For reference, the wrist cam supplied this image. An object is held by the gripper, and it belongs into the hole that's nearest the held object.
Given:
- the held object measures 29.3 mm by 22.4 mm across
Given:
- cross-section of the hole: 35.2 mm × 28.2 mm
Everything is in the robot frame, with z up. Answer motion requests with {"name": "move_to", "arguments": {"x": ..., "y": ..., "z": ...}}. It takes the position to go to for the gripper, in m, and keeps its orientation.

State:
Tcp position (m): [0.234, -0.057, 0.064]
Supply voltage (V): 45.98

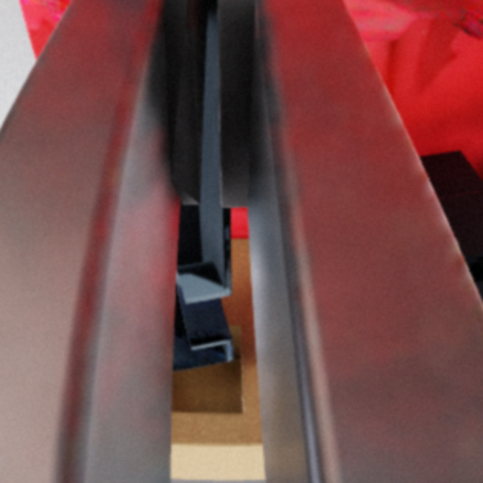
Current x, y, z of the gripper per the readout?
[0.234, -0.057, 0.064]
